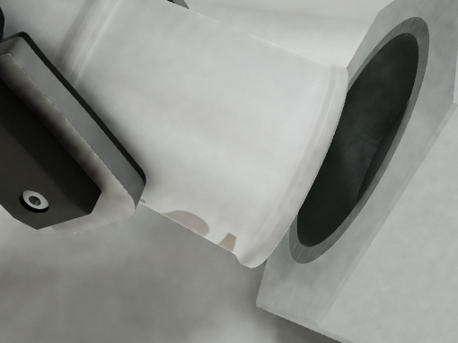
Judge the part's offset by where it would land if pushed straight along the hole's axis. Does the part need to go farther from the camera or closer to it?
Closer to the camera, by 9.8 mm.
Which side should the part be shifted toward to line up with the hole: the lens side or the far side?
the lens side
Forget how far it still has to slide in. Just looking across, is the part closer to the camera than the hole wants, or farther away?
farther away
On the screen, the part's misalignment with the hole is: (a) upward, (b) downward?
(b) downward
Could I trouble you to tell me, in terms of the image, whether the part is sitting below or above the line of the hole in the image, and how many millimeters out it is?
Below, 10.1 mm
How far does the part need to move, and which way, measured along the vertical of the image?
10.1 mm toward the top
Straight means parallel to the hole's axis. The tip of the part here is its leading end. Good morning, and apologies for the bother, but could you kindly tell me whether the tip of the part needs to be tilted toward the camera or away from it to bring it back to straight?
Away
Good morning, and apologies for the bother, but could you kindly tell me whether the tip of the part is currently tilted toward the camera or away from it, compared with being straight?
Toward
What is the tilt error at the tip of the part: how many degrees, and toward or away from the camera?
3° toward the camera
